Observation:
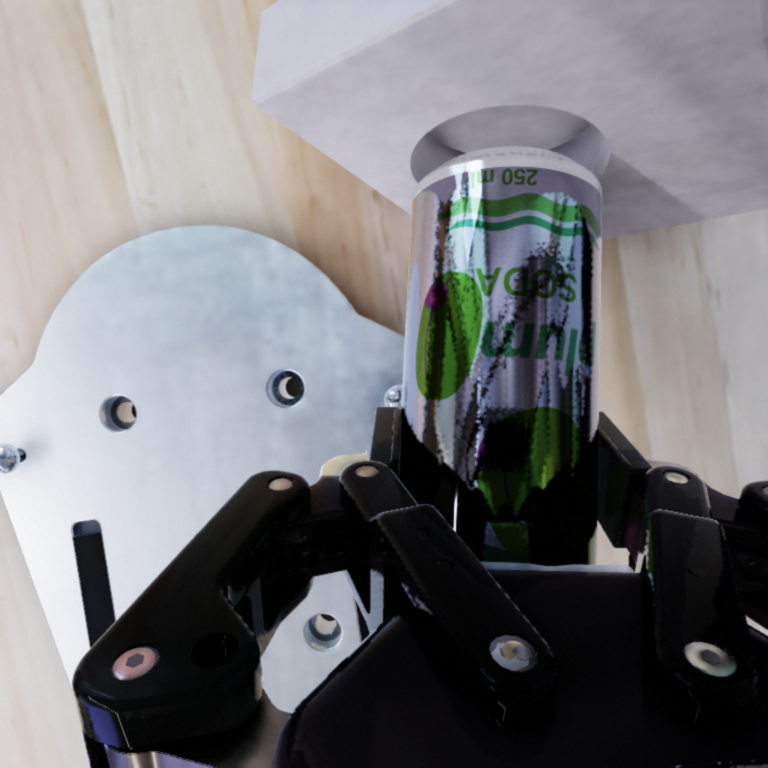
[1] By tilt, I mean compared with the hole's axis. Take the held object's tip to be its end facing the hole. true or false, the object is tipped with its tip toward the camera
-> true
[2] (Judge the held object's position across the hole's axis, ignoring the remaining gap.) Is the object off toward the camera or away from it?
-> away
